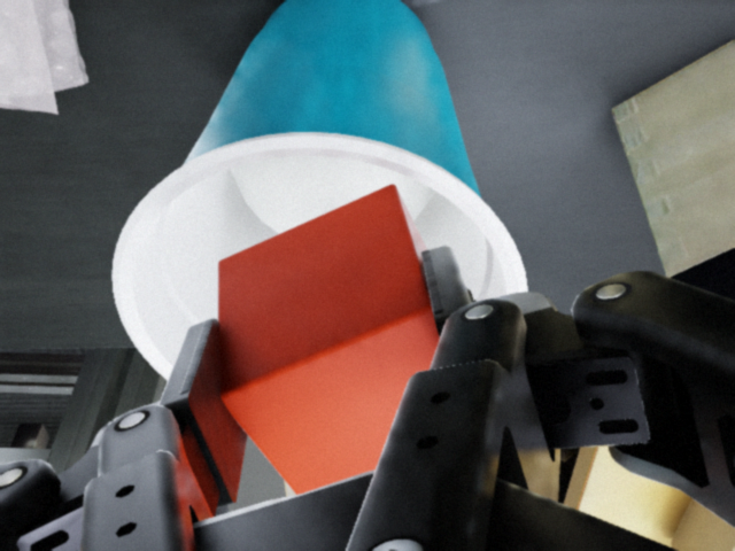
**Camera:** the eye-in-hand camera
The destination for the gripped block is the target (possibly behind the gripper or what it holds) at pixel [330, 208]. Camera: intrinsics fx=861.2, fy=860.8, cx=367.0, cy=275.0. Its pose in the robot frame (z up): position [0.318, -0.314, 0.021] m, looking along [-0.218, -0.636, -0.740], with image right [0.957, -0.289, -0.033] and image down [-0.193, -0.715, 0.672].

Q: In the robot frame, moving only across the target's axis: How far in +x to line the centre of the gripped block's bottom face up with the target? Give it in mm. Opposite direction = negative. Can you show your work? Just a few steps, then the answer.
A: Move right ≈ -5.5 mm, along [0.93, -0.38, 0.00]
Move away from the camera ≈ 9.9 mm, along [-0.38, -0.93, 0.00]
x: -5.5 × 0.93 + 9.9 × -0.38 = -8.9 mm
Final answer: -8.9
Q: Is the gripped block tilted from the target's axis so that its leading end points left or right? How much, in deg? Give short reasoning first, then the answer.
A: Leading end at (344, 289)
30 mm back along its center line: (360, 376)
If it were straight, that would be at (336, 386)
The difference has a component of 22.5 px right
At about 4.76 px/mm, that's 22.5 / 4.76 = 4.7 mm
Its tail end leans asin(4.7 / 30) = 9° that way, so its leading end points left
Final answer: Left, 9 deg
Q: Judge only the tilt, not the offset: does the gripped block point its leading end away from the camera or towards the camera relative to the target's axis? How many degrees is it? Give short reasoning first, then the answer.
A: If it were straight, the gripped block would be seen about 43° from end-on
It's seen about 38° from end-on
Its tail end leans 43 - 38 = 5° towards the camera, so its leading end points away from the camera
Final answer: Away, 5 deg
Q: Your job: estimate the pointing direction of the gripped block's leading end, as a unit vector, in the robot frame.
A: [-0.18, -0.04, -0.98]
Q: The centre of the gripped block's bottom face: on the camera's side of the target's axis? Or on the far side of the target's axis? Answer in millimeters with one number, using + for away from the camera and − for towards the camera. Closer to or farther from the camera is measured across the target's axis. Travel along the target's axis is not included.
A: -9.9
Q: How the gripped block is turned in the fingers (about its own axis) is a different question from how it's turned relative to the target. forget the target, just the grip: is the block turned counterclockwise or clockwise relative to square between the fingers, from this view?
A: counterclockwise
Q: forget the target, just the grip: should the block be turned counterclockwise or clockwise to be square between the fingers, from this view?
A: clockwise
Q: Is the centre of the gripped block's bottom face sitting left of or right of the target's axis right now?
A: Right
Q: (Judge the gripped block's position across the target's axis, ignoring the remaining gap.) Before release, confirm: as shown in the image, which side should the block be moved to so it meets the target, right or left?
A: Left
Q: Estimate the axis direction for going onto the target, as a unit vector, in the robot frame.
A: [0.00, 0.00, -1.00]
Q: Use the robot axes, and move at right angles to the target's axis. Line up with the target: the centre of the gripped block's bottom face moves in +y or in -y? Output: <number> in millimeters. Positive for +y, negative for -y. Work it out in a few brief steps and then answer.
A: Move right ≈ -5.5 mm, along [0.93, -0.38, 0.00]
Move away from the camera ≈ 9.9 mm, along [-0.38, -0.93, 0.00]
y: -5.5 × -0.38 + 9.9 × -0.93 = -7.1 mm
Final answer: -7.1
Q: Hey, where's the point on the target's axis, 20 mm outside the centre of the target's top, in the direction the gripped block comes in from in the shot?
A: (325, 255)
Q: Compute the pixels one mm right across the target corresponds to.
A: 3.6
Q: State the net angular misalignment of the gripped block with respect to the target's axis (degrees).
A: 11 deg
